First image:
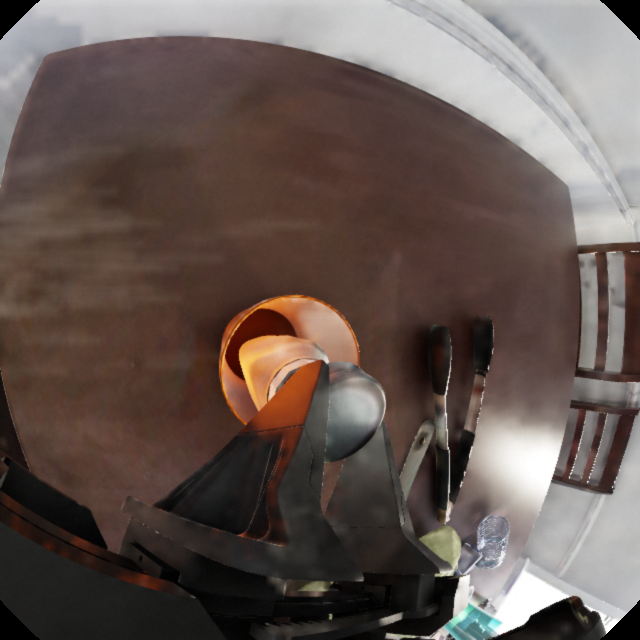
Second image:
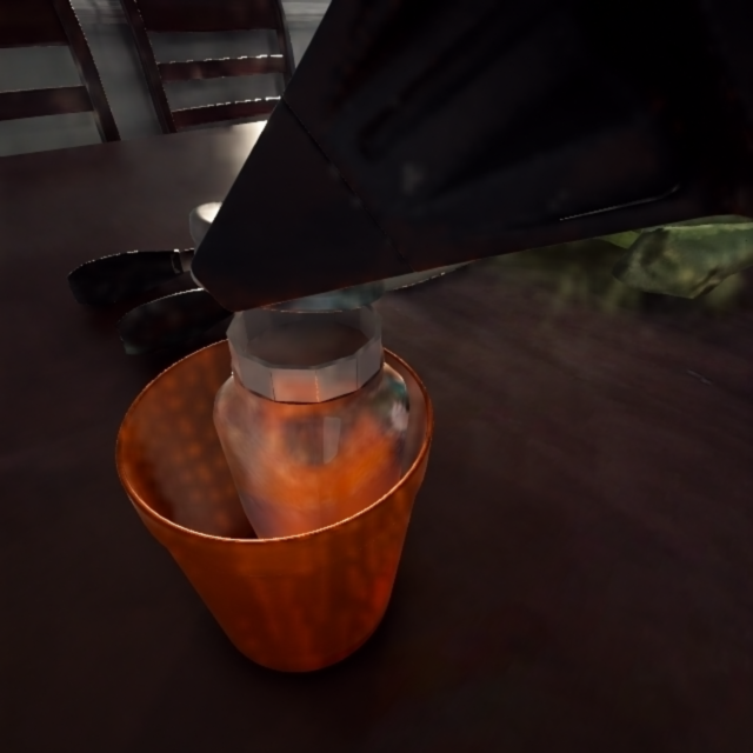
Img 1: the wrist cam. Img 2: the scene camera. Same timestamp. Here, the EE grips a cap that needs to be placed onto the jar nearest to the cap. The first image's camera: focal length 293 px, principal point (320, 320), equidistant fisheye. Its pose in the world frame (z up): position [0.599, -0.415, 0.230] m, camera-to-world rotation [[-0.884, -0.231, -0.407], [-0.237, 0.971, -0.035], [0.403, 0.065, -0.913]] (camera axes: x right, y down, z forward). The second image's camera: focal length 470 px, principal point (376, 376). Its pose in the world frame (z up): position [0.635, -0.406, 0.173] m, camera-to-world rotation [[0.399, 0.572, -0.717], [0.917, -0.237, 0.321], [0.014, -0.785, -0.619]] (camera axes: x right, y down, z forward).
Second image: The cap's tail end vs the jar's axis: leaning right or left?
Right

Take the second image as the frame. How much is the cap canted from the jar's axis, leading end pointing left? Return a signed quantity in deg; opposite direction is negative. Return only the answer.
9

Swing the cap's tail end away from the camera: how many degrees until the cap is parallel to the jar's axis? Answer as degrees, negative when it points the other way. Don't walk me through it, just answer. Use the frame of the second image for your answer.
-9

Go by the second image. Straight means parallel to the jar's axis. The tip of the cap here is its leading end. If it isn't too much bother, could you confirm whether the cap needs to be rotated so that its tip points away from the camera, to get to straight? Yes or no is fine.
Yes

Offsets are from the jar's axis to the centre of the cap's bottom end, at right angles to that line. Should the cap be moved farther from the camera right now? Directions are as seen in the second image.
No

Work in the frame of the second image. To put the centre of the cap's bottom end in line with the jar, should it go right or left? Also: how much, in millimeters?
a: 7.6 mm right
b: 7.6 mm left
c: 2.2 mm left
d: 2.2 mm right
d

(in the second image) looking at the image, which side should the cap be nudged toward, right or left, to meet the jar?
right

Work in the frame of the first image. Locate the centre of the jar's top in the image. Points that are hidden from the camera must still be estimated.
(311, 401)

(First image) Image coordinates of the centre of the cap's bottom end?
(328, 406)

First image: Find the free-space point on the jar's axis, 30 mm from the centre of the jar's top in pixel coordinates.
(343, 427)

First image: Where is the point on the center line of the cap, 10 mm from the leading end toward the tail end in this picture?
(340, 419)

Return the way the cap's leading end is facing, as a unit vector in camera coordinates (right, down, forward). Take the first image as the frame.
[-0.45, -0.26, 0.85]

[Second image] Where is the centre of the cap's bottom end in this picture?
(292, 278)

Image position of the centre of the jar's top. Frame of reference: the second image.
(306, 323)

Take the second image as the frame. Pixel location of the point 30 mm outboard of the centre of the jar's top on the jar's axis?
(294, 191)

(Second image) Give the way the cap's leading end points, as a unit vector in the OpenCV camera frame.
[-0.13, 0.87, 0.47]

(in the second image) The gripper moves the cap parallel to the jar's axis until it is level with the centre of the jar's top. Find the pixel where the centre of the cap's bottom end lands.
(296, 318)

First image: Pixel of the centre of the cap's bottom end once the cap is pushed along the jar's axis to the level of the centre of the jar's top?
(318, 399)

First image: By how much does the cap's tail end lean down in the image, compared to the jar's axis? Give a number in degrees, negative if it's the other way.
12

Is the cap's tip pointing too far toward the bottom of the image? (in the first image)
No

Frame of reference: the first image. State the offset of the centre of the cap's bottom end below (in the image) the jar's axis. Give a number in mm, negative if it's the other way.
-0.6
